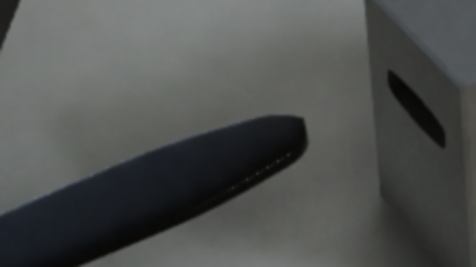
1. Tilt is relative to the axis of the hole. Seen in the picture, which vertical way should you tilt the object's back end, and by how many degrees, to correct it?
Up, 4°
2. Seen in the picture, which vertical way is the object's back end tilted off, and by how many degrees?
Down, 4°
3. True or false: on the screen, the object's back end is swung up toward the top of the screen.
False
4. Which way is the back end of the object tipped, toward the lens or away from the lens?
Away from the lens
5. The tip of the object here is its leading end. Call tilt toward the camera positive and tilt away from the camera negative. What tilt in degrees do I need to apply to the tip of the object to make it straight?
-2°
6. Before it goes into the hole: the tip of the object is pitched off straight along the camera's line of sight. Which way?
Toward the lens
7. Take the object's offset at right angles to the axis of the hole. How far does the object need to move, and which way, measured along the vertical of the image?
2 mm toward the bottom
